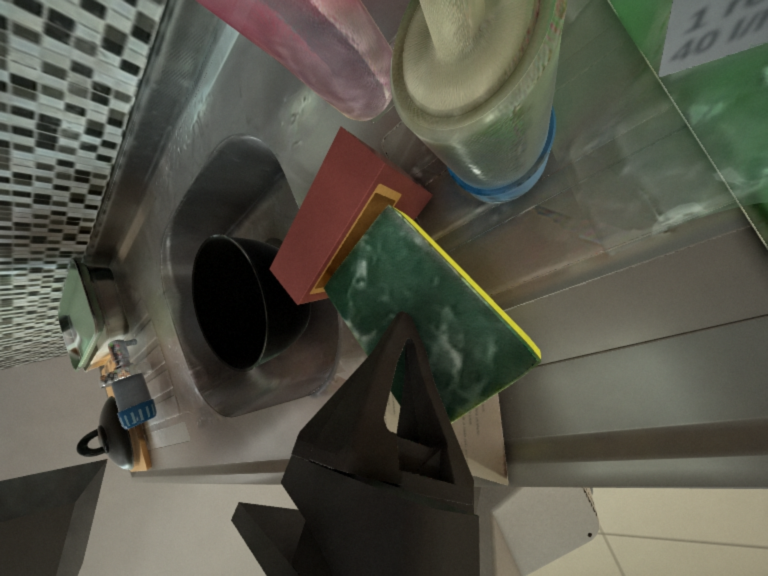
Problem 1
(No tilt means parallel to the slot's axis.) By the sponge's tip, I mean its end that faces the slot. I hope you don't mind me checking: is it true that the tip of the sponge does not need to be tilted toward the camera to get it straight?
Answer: No
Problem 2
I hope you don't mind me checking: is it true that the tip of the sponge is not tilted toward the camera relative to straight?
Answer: Yes
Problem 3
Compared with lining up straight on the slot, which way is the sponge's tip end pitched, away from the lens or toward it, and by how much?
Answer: Away from the lens, 5°
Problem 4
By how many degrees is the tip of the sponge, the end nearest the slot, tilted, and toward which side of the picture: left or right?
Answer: 5° to the right
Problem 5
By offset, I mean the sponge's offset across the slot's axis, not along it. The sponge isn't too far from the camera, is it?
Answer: Yes, it is.
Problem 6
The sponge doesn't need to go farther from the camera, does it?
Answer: No, it doesn't.
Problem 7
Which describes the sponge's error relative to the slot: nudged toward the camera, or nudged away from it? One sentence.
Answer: It's nudged away from the camera.
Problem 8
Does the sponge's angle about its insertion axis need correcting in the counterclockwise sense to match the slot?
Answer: Yes.
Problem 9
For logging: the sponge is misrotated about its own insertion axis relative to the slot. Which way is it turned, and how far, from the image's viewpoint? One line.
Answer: clockwise 4 degrees
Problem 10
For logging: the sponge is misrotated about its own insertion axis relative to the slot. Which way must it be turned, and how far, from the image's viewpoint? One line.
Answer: counterclockwise 4 degrees
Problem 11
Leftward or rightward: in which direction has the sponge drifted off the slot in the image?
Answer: Rightward
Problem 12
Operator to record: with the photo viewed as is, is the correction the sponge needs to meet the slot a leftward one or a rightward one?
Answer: Leftward
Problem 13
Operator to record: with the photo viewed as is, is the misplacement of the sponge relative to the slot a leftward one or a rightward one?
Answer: Rightward
